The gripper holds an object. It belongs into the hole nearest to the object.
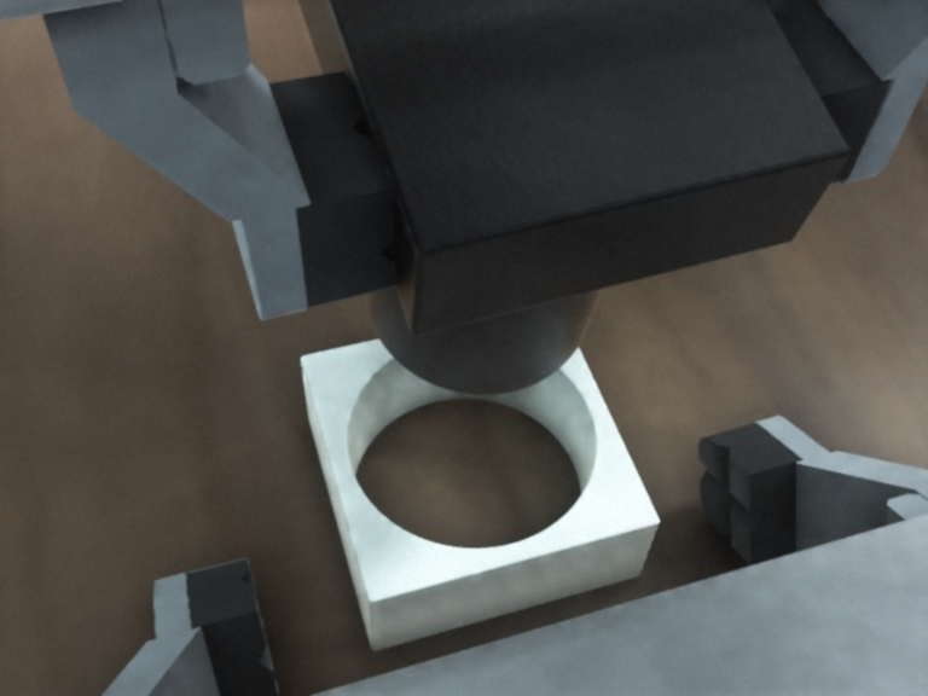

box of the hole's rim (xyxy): [347, 336, 595, 548]
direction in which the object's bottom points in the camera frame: [-0.09, 0.44, 0.89]
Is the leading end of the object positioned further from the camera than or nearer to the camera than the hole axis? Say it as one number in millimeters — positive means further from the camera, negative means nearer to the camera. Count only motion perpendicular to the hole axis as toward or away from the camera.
14.4
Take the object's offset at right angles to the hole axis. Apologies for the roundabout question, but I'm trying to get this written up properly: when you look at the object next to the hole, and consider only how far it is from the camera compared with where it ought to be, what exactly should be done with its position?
Move it closer to the camera
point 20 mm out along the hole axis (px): (477, 363)
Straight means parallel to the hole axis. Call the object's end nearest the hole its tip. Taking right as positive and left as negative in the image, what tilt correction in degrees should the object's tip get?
4°
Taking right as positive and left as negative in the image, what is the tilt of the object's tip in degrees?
-4°
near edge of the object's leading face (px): (469, 396)
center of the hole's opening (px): (472, 435)
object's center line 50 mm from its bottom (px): (521, 87)
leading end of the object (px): (478, 293)
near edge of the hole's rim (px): (463, 548)
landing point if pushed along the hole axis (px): (473, 364)
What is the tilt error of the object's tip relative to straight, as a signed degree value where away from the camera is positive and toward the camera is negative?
+10°
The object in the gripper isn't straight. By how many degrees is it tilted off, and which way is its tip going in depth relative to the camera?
10°, tip away from the camera
